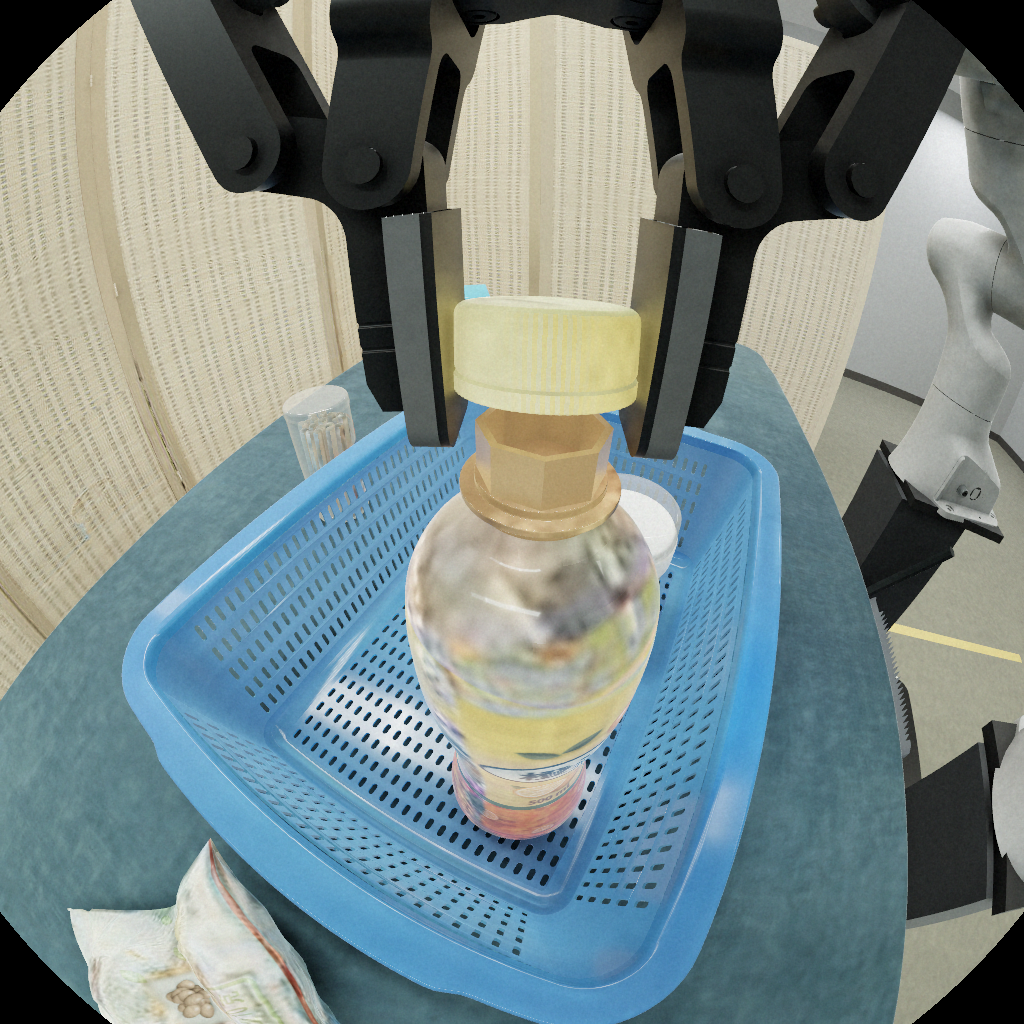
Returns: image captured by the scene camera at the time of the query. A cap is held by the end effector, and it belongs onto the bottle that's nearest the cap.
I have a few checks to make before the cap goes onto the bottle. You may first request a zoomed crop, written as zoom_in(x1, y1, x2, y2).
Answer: zoom_in(400, 290, 650, 540)
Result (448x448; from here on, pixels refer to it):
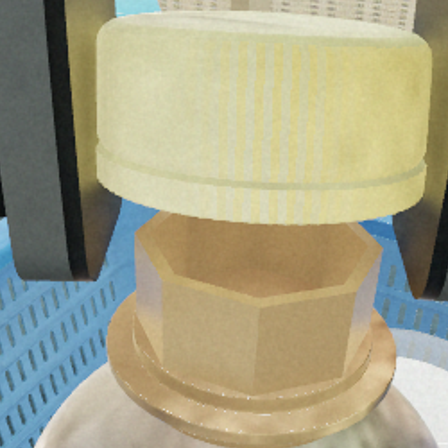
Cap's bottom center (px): (260, 172)
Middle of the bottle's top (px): (258, 238)
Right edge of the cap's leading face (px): (421, 185)
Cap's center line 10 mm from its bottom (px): (265, 67)
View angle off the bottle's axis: 61°
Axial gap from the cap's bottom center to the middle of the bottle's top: 8.1 mm
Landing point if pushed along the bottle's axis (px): (255, 247)

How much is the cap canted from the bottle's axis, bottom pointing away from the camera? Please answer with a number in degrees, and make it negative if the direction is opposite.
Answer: -9

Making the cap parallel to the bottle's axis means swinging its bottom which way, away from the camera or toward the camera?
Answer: Away

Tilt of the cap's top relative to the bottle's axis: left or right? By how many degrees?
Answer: Left, 1°

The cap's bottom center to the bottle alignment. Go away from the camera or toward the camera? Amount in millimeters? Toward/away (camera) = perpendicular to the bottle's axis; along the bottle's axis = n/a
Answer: Away, 1.9 mm
